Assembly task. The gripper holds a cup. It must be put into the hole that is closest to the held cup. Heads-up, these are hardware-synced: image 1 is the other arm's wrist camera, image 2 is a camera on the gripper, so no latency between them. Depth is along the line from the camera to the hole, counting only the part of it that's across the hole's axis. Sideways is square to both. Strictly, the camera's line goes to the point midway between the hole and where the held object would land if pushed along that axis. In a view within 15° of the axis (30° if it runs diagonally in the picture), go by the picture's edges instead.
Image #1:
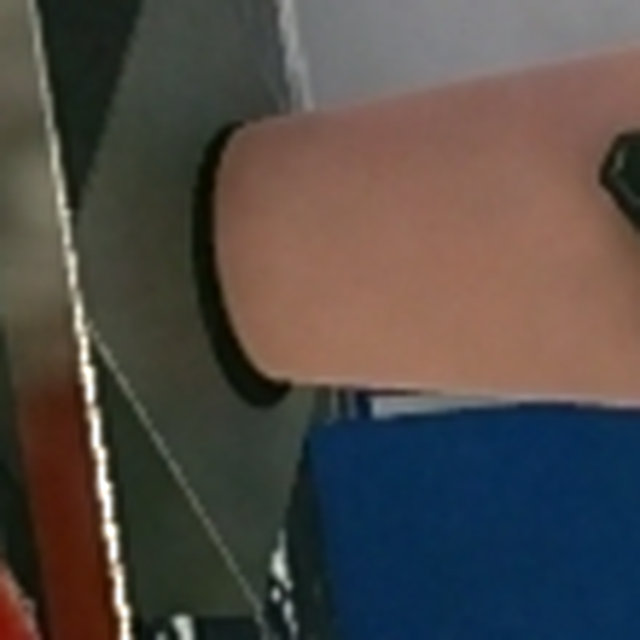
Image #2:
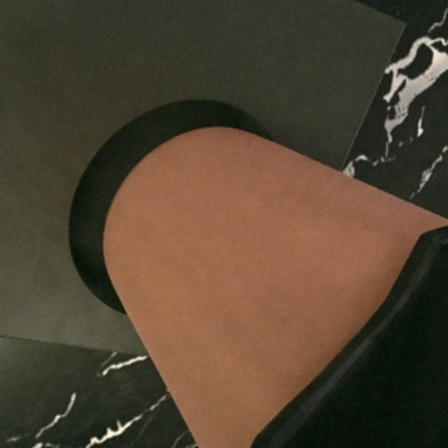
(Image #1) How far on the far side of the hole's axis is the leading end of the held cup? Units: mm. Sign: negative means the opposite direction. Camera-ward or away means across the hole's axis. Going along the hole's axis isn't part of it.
6.1
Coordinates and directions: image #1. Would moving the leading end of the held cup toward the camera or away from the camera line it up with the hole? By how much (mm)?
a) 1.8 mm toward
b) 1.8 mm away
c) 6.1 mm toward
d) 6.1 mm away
c
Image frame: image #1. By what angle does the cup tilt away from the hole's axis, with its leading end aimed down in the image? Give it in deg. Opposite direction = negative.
0
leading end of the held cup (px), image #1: [262, 253]
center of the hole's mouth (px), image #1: [251, 268]
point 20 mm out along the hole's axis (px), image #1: [327, 263]
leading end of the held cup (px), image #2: [201, 225]
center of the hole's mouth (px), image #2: [183, 214]
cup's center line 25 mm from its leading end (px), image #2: [242, 264]
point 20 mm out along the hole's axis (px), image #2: [215, 243]
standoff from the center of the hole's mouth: 0.7 mm
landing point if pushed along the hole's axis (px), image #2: [200, 224]
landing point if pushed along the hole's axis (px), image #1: [260, 253]
